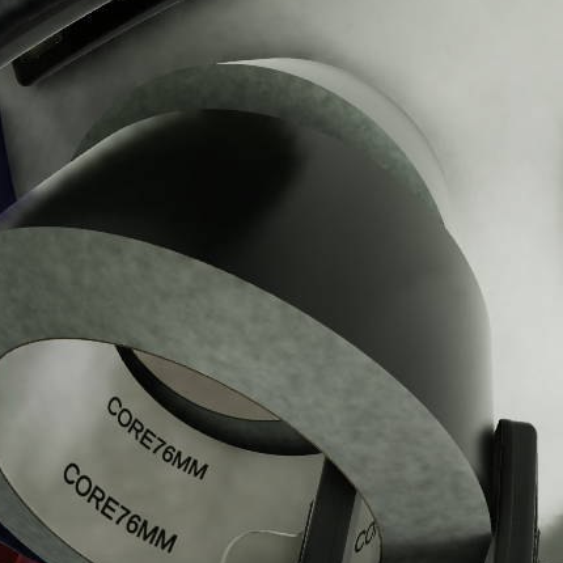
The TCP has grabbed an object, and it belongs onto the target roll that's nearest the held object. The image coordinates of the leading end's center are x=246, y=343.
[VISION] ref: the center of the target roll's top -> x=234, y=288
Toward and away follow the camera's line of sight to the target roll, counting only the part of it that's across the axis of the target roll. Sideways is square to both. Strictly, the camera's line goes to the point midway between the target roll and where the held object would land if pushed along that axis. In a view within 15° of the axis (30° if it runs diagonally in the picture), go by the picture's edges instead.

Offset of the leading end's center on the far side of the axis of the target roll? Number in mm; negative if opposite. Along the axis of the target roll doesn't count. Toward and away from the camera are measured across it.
3

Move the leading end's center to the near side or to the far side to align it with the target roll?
near side

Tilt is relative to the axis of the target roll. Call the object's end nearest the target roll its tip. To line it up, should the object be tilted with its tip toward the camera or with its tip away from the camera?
Tilt it 10° with its tip away from the camera.

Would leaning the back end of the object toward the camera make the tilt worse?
No
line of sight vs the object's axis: 43°
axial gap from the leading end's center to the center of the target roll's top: 11 mm
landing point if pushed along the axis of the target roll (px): x=259, y=324
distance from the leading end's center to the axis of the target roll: 11 mm
